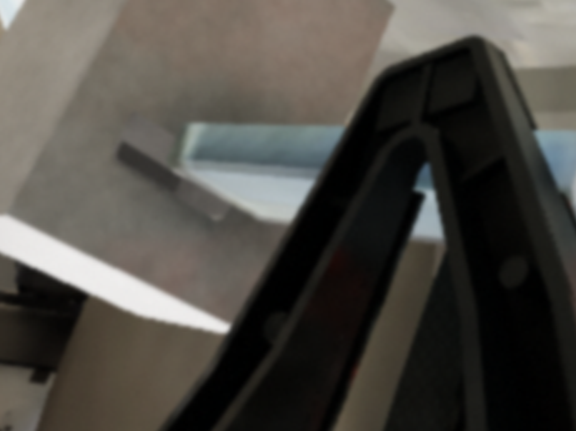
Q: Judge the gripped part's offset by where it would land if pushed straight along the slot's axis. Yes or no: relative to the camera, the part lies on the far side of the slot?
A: Yes
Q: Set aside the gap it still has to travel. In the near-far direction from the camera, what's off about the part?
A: It's too far from the camera.
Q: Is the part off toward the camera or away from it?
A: away
